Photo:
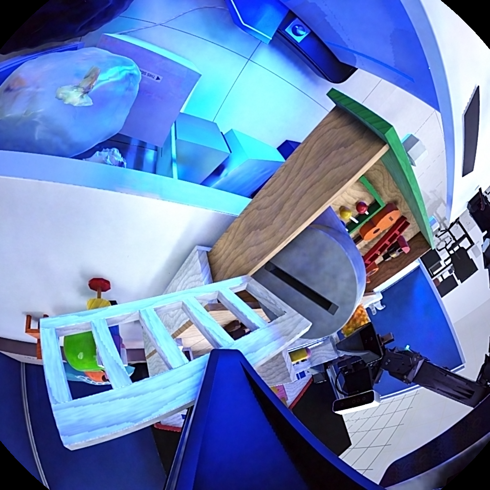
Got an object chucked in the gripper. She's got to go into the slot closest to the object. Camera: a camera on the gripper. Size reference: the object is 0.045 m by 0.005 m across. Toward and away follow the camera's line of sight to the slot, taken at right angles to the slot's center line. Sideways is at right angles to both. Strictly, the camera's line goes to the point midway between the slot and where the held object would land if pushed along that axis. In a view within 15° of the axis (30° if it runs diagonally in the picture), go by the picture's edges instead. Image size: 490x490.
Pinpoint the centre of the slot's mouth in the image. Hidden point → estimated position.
(299, 286)
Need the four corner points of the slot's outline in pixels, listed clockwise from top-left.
(272, 263), (332, 303), (327, 310), (269, 271)
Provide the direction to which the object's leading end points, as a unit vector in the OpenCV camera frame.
[0.70, -0.08, 0.71]
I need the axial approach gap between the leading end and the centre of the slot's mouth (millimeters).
26.2
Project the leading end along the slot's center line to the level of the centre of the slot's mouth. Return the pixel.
(299, 287)
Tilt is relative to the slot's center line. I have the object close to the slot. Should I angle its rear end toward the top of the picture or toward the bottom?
Bottom
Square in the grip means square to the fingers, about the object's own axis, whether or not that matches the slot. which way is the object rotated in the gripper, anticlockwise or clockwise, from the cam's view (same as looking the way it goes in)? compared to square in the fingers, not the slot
anticlockwise
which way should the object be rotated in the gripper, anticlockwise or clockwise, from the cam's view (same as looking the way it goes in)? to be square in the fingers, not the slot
clockwise
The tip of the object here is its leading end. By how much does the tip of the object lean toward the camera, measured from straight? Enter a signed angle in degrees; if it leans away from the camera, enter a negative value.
2°
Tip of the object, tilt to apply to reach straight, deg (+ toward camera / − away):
-2°
